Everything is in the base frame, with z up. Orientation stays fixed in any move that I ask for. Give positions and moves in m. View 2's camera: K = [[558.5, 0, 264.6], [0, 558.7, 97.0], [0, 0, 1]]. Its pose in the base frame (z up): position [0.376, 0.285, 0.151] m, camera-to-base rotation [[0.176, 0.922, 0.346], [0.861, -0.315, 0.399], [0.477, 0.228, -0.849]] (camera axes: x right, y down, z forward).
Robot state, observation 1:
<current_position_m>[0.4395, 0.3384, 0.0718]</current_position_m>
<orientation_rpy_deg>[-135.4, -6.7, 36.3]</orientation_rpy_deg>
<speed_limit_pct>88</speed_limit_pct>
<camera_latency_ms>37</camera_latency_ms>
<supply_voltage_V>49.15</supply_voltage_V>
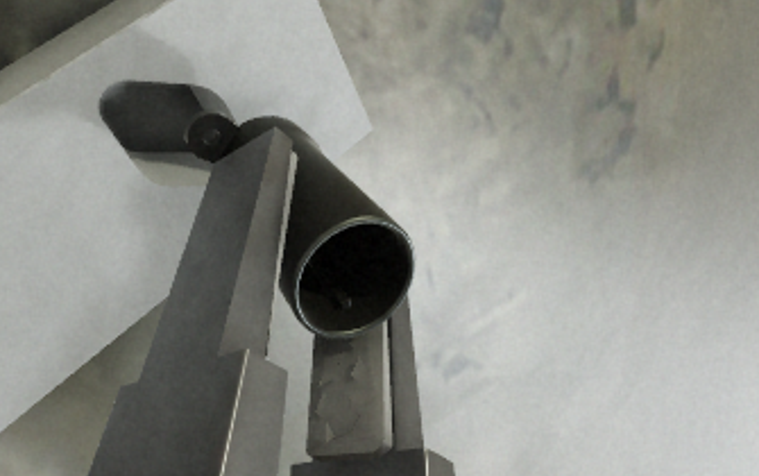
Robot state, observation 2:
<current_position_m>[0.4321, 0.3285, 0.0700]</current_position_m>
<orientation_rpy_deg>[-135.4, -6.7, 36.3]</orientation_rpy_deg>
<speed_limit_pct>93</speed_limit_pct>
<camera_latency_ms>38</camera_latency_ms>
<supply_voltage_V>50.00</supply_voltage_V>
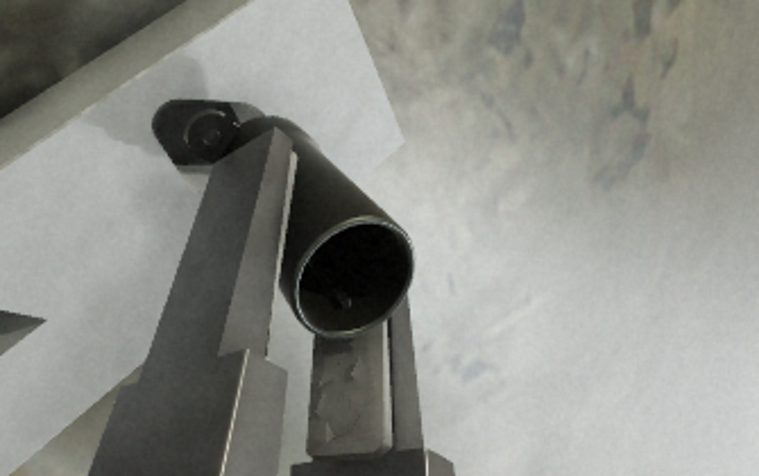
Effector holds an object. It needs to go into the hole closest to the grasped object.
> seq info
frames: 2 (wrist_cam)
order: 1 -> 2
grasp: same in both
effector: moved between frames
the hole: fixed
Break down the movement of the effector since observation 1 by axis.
[-0.0074, -0.0099, -0.0018]
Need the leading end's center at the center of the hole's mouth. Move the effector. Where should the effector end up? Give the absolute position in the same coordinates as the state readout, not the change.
[0.4337, 0.3271, 0.0536]
